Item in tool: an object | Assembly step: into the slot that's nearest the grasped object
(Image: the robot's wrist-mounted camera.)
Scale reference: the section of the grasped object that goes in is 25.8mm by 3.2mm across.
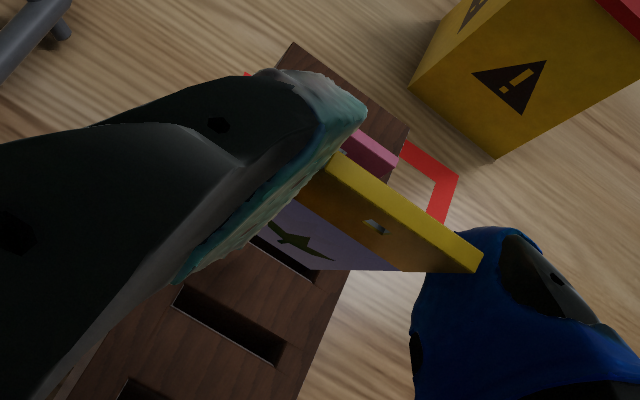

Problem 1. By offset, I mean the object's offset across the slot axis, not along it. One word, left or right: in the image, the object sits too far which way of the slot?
left

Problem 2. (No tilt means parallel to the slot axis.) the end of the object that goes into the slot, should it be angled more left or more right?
left

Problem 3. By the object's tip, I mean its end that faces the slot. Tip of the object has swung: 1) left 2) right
2

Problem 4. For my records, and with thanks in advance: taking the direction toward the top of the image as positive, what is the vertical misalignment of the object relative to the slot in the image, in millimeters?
+1 mm

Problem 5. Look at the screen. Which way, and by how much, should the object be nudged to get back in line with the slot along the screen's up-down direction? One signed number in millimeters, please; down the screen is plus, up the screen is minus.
+1 mm

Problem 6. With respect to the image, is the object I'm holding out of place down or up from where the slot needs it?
up

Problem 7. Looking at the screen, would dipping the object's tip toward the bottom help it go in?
Yes
